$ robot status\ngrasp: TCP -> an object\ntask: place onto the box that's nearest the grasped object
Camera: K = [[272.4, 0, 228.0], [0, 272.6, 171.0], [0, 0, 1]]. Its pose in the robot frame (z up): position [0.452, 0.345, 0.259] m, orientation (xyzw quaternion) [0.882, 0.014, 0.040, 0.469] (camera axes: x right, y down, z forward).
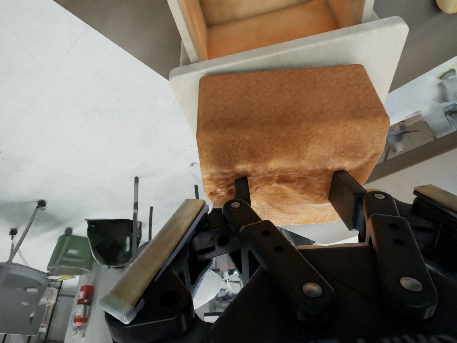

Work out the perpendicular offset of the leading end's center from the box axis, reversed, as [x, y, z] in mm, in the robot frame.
[13.9, -11.1, 0.0]
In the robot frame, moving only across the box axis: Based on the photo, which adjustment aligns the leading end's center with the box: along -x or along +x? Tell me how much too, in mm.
+x, 13.9 mm
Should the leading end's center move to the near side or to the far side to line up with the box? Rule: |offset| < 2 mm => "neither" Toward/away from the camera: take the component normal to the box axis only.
Far side
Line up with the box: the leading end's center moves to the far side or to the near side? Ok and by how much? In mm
Far side, 15.3 mm
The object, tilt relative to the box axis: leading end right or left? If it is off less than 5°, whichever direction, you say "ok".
ok
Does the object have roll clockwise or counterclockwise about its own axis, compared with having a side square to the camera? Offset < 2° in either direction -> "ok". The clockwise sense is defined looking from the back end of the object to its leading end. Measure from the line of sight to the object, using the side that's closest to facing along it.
Clockwise
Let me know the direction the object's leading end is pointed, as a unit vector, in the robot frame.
[0.02, -0.01, -1.00]
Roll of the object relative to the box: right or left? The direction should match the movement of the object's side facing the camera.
Right
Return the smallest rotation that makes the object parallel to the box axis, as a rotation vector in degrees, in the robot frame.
[0, 1, 0]
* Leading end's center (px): [273, 128]
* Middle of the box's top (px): [286, 134]
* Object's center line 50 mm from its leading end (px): [282, 182]
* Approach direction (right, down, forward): [-0.06, -0.83, 0.56]
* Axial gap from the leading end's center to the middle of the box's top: 3.8 mm
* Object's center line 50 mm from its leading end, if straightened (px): [284, 183]
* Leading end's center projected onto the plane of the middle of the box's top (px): [272, 124]
